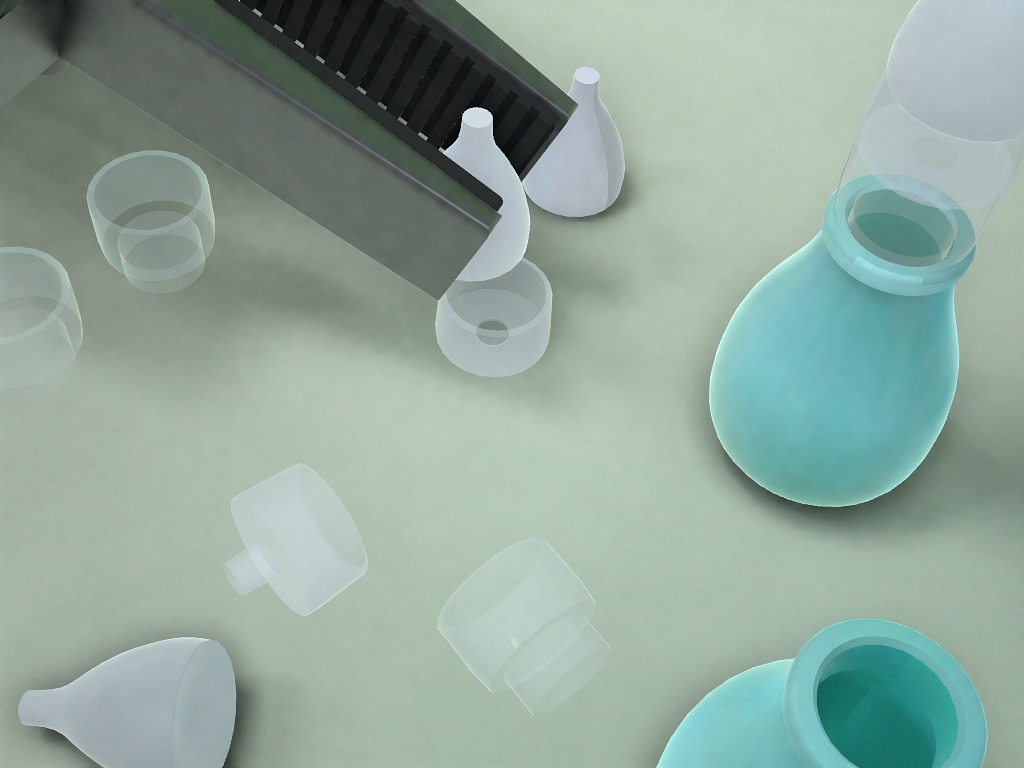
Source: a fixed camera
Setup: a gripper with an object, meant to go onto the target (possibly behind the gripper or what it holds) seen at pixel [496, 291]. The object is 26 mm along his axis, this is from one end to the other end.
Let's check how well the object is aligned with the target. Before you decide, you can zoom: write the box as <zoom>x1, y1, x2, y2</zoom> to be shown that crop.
<zoom>330, 60, 700, 430</zoom>
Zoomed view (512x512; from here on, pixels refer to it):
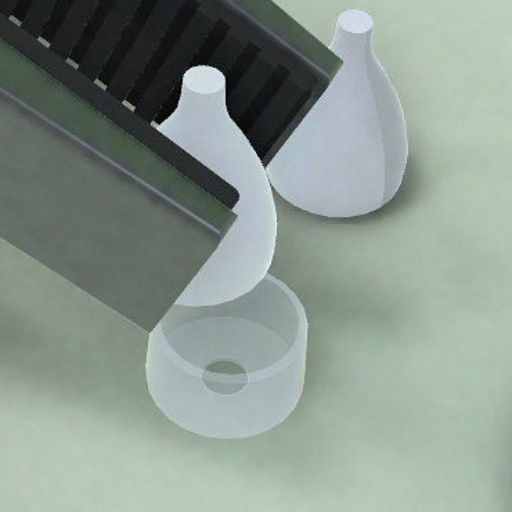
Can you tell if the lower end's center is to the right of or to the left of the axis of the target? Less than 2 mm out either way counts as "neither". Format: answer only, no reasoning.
Left
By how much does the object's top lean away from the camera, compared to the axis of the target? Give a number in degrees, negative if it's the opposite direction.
1
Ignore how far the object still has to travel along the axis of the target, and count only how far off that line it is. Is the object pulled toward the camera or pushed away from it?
pushed
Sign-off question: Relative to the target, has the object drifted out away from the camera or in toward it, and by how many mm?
Out away from the camera, 5 mm
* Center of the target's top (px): (230, 320)
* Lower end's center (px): (192, 246)
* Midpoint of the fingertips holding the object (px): (225, 181)
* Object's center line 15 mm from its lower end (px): (198, 155)
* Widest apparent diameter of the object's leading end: 163 px
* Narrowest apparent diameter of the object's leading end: 118 px
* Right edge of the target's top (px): (308, 326)
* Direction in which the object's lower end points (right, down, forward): [-0.08, 0.60, 0.79]
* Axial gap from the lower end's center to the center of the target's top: 7 mm
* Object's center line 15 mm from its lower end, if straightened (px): (197, 156)
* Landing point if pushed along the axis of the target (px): (190, 285)
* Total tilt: 1°
